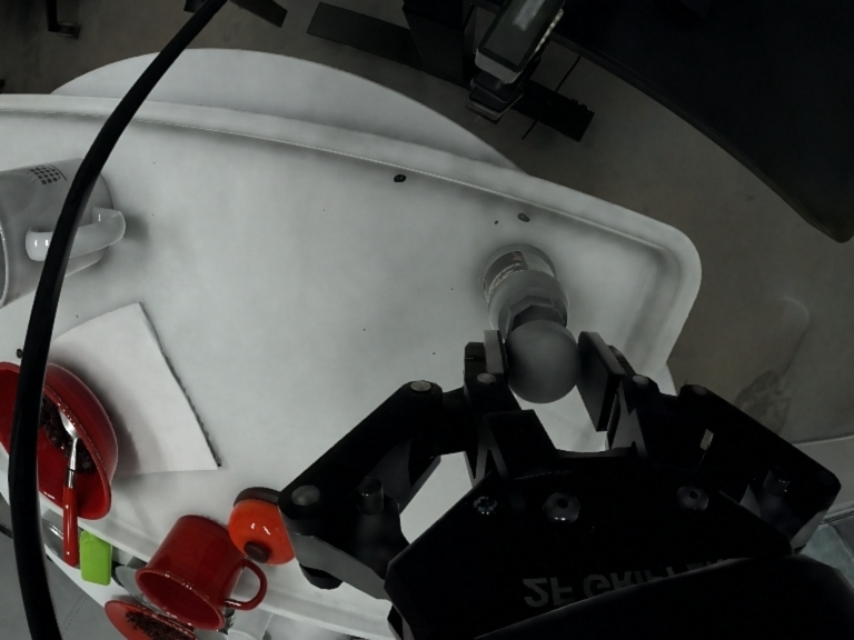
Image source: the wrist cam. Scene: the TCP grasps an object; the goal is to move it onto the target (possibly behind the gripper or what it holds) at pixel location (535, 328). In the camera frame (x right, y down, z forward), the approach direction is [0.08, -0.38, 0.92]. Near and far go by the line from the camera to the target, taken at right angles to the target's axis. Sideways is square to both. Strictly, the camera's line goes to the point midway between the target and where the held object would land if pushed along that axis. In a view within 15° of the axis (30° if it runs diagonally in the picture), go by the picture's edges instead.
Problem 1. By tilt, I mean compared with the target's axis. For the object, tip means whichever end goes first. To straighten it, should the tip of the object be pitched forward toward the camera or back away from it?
The tip should be pitched forward toward the camera.

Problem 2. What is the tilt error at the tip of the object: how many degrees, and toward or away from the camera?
7° away from the camera
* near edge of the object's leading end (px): (526,322)
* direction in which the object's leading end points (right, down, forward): [0.07, -0.25, 0.97]

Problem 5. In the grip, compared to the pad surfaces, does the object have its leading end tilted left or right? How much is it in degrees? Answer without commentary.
0 degrees
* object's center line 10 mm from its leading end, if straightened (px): (543,372)
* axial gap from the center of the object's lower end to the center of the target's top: 21.6 mm
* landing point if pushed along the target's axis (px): (531,336)
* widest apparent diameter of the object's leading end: 81 px
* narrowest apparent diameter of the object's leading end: 75 px
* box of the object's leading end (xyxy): [499, 320, 579, 396]
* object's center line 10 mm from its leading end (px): (544,368)
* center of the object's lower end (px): (539,359)

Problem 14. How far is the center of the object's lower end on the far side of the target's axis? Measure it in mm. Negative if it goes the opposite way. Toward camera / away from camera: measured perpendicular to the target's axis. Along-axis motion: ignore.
2.6

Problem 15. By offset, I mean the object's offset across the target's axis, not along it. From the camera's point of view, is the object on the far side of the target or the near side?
The far side
